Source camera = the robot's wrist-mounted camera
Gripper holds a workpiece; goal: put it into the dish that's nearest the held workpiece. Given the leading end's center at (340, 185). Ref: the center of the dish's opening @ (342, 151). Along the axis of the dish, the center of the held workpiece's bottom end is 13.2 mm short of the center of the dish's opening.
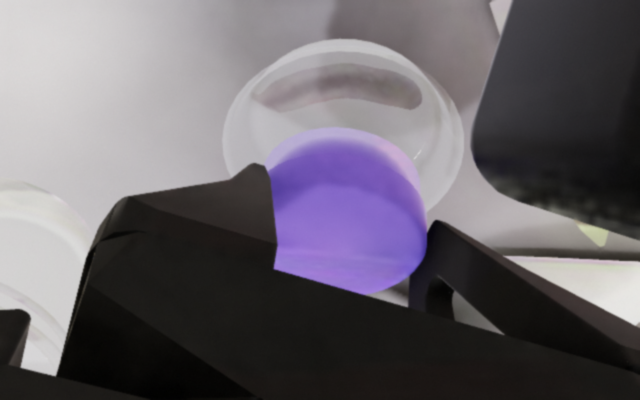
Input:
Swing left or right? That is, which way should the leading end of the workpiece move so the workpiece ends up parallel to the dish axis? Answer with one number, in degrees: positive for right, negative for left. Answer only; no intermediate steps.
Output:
-4

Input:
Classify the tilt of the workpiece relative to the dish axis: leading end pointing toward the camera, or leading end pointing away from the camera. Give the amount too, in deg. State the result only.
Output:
toward, 6°

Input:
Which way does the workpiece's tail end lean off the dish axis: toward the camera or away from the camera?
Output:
away

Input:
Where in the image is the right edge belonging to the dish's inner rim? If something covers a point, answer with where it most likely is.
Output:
(457, 153)

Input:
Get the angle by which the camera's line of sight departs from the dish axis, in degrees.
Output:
38°

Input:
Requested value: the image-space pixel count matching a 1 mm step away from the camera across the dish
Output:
3.2

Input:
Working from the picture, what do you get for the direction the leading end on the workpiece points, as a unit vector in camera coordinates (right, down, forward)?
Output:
[0.10, -0.74, 0.67]

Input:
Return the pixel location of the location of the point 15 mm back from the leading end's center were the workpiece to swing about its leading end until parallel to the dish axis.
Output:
(339, 229)
